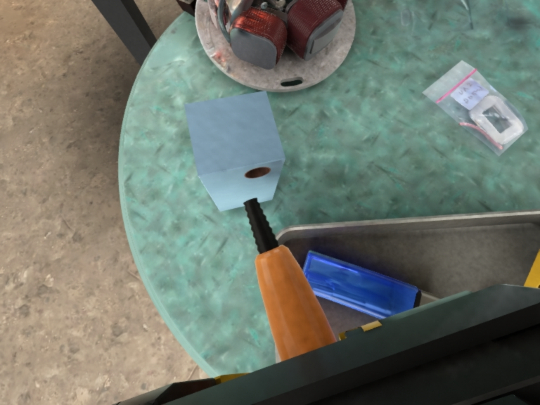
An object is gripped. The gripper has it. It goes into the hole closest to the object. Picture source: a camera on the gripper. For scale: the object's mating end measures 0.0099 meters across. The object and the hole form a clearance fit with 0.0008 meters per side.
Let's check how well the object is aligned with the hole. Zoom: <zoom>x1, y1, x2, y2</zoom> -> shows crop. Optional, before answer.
<zoom>140, 120, 320, 300</zoom>
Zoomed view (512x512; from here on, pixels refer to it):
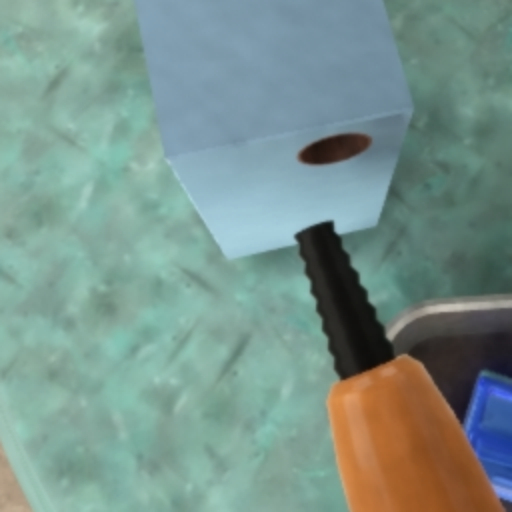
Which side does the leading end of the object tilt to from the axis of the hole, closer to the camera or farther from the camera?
closer
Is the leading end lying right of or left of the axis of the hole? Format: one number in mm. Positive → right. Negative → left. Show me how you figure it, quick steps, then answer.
Leading end at (312, 226), hole at (334, 149)
Gap along the axis ≈ 12.2 mm
Pushed straight in, it lands at (295, 154)
Its miss has a component of 39.3 px left
Scale that way ≈ 6.21 px/mm
Offset = 39.3 / 6.21 = 6.3 mm
Answer: -6.3
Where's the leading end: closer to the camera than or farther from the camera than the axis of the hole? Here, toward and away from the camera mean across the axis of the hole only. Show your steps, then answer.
Leading end at (312, 226), hole at (334, 149)
Gap along the axis ≈ 12.2 mm
Pushed straight in, it lands at (295, 154)
Its miss has a component of 4.5 px closer to the camera
Scale that way ≈ 2.23 px/mm
Offset = 4.5 / 2.23 = 2.0 mm
Answer: closer
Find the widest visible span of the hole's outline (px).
71 px
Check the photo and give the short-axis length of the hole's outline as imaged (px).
25 px
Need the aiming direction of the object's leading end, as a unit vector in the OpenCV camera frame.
[-0.37, -0.92, 0.15]
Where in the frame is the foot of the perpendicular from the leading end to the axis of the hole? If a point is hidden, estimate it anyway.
(352, 219)
